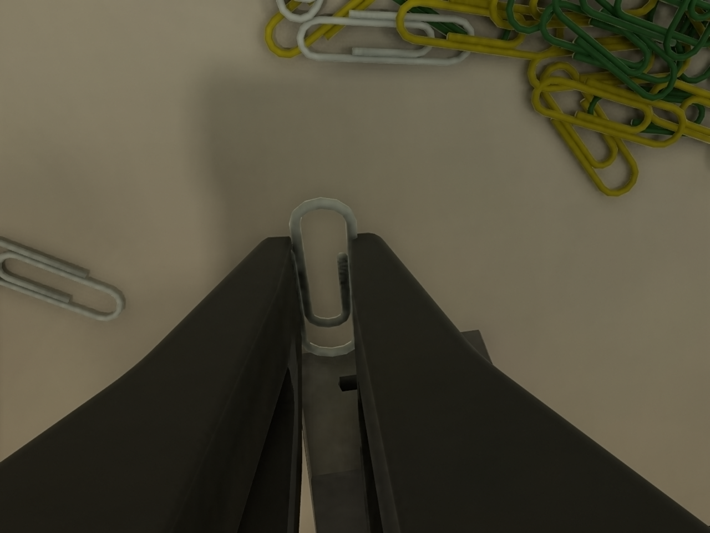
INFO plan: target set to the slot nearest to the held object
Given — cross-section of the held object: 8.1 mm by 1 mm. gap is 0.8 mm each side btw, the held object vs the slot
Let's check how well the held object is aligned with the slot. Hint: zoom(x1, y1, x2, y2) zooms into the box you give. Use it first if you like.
zoom(190, 160, 490, 460)
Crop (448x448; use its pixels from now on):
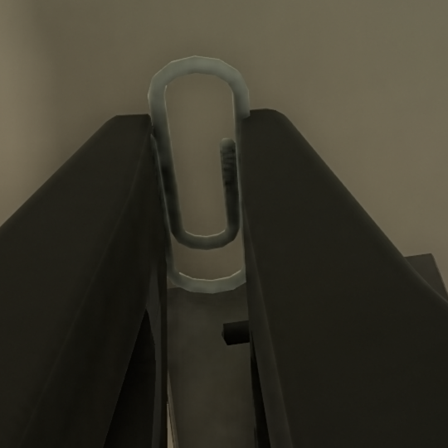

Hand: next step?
Swing the held object's tail end 9° to the far side, pivoting on its leading end. Roll it 7° counterclockwise, as seen from its tail end. Shift the held object 5.3 mm right. Then slide it straight in.

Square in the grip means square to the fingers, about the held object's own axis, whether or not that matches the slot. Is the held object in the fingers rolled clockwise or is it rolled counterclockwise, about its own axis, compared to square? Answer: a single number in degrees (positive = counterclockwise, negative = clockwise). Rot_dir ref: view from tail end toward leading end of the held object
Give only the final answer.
0
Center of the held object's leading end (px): (212, 290)
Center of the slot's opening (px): (273, 327)
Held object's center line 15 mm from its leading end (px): (200, 187)
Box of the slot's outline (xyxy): [221, 311, 325, 344]
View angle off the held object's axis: 31°
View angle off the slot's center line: 39°
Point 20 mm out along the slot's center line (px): (272, 166)
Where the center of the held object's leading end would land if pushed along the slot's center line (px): (215, 334)
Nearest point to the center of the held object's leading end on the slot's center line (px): (273, 283)
